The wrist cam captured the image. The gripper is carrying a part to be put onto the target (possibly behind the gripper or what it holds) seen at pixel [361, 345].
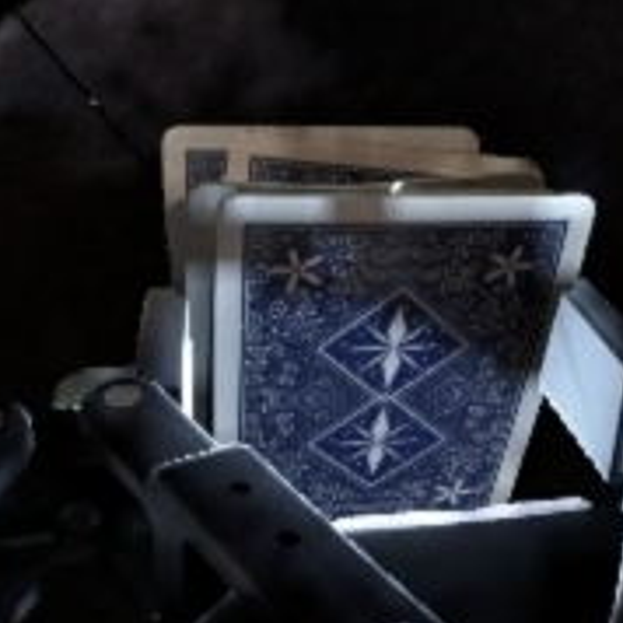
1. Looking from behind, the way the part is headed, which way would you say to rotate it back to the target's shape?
Clockwise.

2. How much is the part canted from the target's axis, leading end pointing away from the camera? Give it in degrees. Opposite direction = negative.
-14

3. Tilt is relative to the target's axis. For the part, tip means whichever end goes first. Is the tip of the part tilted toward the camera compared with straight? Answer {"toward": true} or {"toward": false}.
{"toward": true}

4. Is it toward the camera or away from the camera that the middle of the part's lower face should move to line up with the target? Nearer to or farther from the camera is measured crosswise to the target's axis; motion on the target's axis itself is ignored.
away

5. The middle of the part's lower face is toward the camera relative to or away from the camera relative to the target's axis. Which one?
toward

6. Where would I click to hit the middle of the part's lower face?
(359, 379)

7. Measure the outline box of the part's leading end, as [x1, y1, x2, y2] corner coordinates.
[170, 171, 543, 526]

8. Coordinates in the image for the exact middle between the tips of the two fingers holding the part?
(366, 316)

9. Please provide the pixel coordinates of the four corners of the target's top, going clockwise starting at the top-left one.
(228, 128), (546, 160), (466, 516), (198, 493)

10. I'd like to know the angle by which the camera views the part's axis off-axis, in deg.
45

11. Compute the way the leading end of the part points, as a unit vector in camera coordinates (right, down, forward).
[-0.02, -0.48, 0.88]

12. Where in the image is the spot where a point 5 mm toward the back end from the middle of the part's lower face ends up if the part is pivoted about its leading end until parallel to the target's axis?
(360, 393)

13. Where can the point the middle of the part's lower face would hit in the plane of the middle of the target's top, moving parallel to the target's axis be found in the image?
(355, 327)

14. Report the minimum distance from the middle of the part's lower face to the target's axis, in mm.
4.5
